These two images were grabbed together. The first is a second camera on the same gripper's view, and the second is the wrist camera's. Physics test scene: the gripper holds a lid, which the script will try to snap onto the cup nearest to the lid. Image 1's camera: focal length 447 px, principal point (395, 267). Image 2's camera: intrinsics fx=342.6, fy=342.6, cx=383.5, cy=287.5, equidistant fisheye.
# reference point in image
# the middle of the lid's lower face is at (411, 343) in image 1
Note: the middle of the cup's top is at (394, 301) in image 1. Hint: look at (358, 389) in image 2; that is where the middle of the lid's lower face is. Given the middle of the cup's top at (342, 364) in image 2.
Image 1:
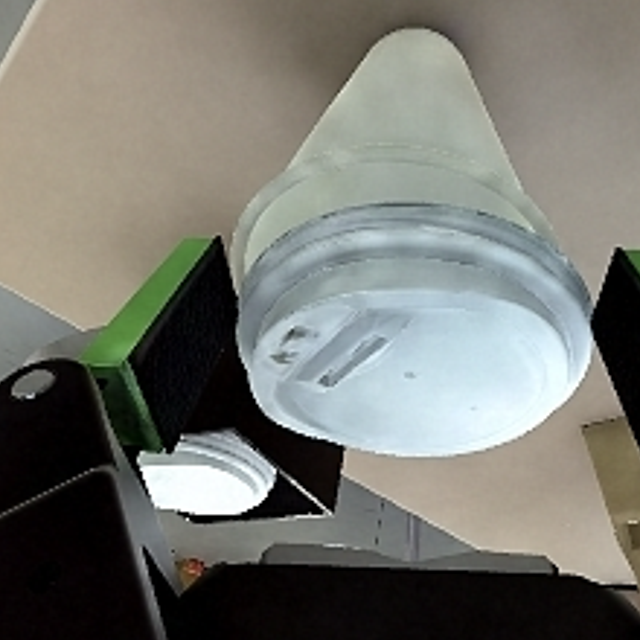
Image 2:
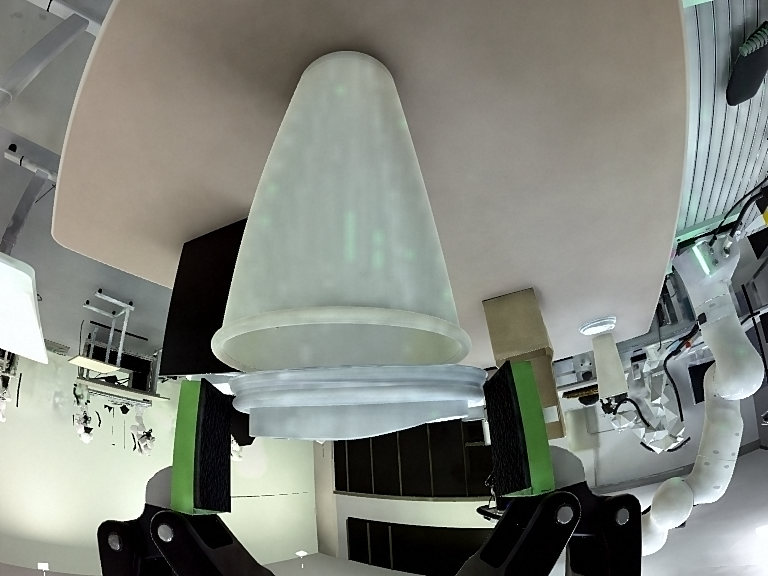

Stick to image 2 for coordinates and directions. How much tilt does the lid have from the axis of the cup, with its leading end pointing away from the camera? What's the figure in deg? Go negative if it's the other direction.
-1
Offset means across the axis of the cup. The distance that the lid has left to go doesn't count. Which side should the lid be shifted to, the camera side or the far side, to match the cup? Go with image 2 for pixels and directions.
The camera side, 7.6 mm.
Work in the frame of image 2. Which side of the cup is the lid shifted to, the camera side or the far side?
The far side, 7.6 mm.
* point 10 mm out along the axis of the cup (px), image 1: (392, 330)
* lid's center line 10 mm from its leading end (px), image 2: (359, 416)
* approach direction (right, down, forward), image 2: [-0.05, -0.90, 0.43]
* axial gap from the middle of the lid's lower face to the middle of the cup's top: 7.6 mm
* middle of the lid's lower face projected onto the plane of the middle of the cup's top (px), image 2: (357, 368)
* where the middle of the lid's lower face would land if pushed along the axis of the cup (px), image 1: (412, 322)
